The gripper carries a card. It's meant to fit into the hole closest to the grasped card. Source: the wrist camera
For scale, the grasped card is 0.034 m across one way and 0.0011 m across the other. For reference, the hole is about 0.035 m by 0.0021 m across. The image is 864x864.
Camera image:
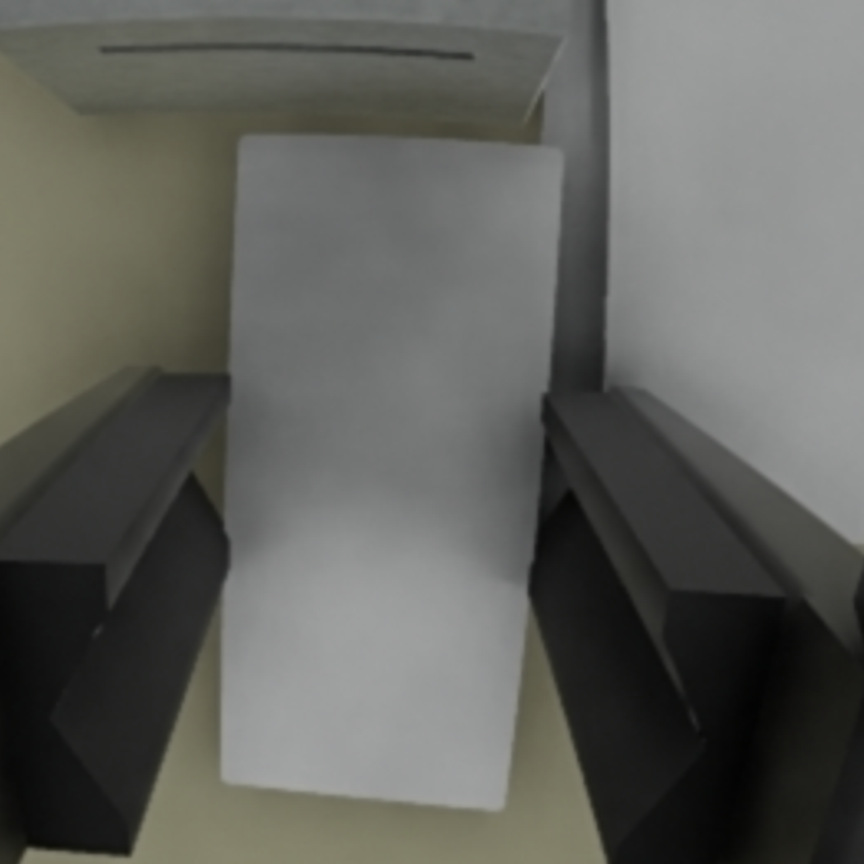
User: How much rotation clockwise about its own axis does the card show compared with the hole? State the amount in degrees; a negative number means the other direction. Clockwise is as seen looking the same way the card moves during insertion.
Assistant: -4
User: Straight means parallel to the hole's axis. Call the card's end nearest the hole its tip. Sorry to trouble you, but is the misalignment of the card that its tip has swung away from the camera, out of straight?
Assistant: No
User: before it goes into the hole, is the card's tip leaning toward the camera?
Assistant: yes
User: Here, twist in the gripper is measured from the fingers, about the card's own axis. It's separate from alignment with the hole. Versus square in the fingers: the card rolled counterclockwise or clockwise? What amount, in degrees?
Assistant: 6 degrees counterclockwise
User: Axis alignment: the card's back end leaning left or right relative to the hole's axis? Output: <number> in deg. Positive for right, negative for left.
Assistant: 1
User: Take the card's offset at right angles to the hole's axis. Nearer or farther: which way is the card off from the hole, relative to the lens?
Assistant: Farther
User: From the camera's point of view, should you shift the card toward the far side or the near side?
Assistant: The near side
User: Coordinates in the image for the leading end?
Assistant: [400, 137]
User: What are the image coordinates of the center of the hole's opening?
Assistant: [282, 47]
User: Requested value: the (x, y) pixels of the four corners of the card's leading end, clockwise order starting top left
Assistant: [239, 134], [563, 148], [562, 150], [241, 136]
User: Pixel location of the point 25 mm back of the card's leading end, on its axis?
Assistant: [387, 369]
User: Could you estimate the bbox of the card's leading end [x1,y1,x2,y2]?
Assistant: [239, 134, 563, 150]
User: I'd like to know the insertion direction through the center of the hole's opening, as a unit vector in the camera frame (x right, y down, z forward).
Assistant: [0.06, -0.96, -0.26]
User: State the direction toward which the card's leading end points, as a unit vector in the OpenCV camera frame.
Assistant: [0.05, -0.95, -0.31]
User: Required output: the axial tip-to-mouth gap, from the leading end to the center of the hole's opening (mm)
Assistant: 4.8
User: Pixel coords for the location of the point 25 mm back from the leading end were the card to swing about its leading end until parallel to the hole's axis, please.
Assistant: [385, 369]
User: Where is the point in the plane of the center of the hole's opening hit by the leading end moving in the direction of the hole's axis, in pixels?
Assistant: [402, 95]
